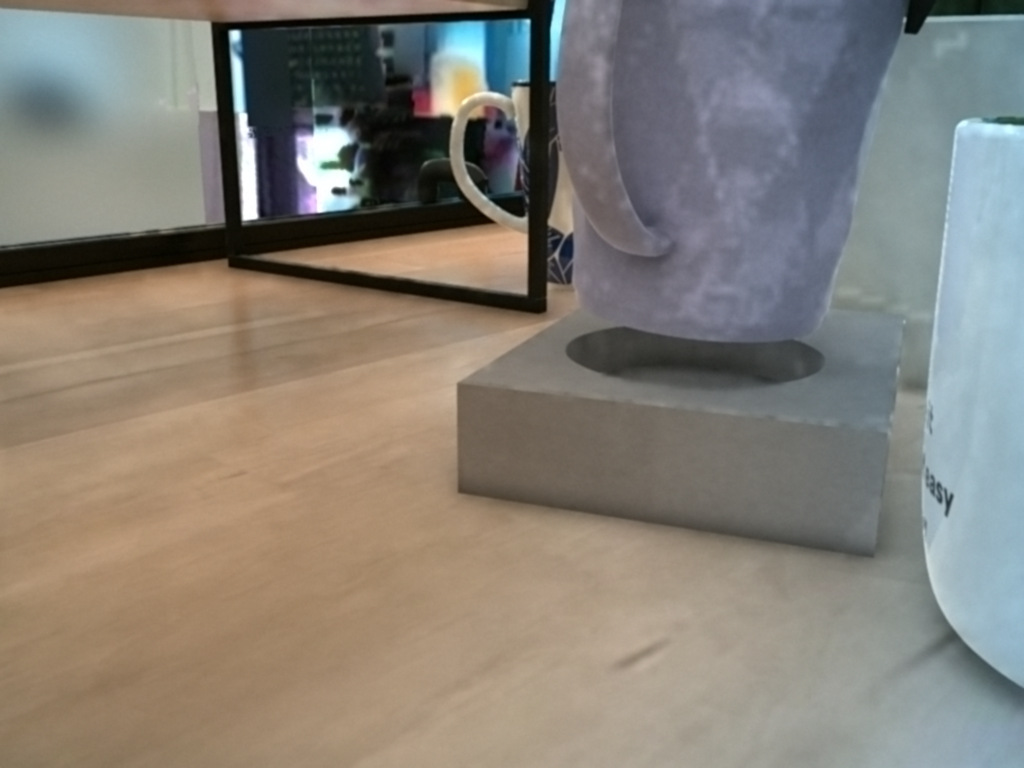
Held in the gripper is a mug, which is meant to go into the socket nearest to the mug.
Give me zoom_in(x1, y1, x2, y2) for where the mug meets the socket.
zoom_in(350, 0, 940, 590)
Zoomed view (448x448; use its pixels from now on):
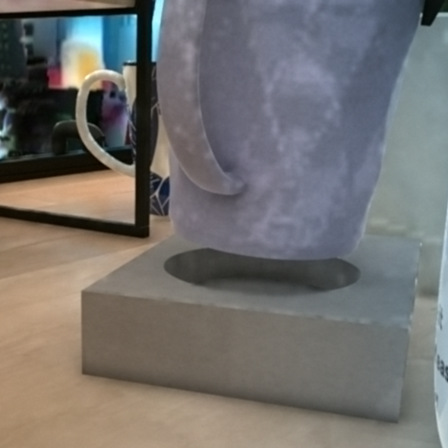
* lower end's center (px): x=263, y=233
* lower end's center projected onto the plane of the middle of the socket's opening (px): x=261, y=266
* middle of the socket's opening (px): x=260, y=267
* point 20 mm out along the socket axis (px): x=263, y=214
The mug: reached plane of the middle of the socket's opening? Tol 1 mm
no
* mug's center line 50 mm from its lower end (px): x=280, y=94
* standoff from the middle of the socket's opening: 12.8 mm
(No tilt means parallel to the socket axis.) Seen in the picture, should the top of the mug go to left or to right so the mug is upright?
left
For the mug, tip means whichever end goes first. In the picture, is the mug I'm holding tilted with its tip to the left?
Yes
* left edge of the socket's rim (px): x=164, y=262
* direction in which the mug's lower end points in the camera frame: [-0.07, 0.94, 0.32]
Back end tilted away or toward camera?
toward
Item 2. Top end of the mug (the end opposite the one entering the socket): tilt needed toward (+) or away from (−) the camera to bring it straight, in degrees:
-2°
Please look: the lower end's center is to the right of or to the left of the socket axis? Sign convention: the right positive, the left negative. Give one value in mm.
0.3
